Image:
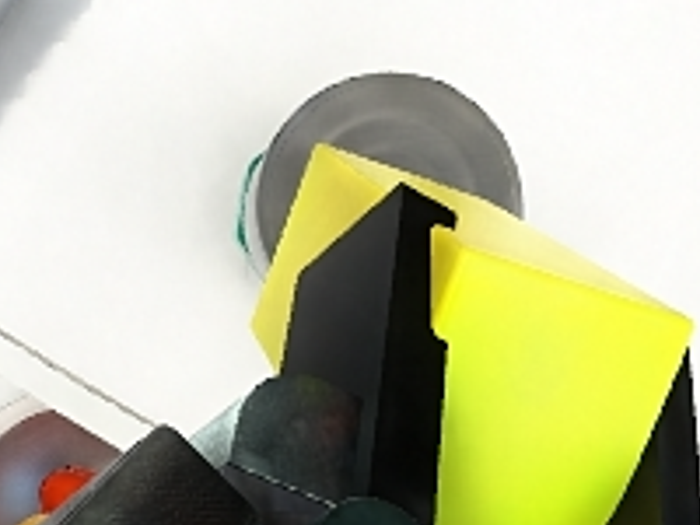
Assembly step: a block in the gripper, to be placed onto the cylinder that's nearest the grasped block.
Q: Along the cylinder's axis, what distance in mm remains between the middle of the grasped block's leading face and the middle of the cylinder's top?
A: Can't tell exactly when looking along the axis: probably 6 to 25 mm. A side view would settle it.
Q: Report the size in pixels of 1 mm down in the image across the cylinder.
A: 6.4
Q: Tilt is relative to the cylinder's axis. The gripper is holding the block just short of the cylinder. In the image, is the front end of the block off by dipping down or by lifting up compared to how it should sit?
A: up
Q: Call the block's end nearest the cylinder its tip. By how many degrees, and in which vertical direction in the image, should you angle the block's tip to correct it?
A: 15° down
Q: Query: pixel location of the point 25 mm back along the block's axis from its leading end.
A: (424, 315)
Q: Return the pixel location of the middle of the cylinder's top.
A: (388, 211)
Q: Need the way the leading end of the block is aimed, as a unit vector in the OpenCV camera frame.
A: [-0.30, -0.18, 0.94]
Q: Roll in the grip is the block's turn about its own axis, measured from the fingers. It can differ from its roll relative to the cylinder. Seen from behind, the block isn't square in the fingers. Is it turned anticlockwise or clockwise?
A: anticlockwise
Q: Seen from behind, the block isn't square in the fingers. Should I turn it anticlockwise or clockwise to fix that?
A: clockwise
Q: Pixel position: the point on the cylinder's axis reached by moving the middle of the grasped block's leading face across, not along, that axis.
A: (397, 209)
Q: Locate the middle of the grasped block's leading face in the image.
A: (369, 263)
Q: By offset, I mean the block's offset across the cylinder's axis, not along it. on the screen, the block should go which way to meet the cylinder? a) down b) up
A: b
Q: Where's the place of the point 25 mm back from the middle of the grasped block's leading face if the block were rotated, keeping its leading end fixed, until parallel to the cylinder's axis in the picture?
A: (397, 266)
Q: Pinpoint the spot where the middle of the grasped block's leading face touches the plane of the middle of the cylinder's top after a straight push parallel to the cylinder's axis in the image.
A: (361, 262)
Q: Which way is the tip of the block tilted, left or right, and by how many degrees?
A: Left, 8 degrees
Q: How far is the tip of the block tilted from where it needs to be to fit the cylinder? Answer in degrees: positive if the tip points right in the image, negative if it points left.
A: -8°
